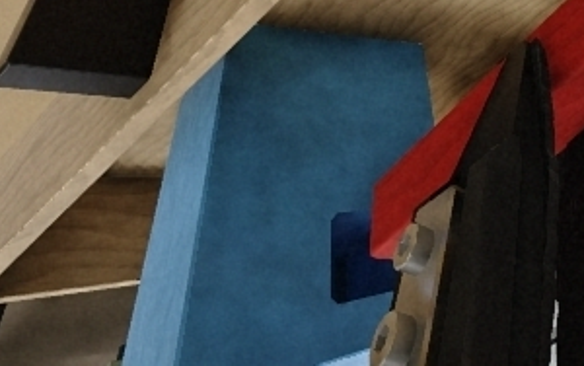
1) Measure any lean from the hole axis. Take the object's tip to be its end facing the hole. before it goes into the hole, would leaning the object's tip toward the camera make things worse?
yes

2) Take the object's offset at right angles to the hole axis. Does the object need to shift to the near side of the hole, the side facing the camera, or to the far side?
far

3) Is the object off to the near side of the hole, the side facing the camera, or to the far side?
near

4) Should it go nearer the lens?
No

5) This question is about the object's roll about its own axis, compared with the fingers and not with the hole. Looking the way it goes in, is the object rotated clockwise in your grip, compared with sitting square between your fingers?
No

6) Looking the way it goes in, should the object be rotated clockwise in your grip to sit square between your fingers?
Yes

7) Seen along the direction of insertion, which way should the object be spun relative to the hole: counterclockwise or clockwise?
It should be spun counterclockwise.
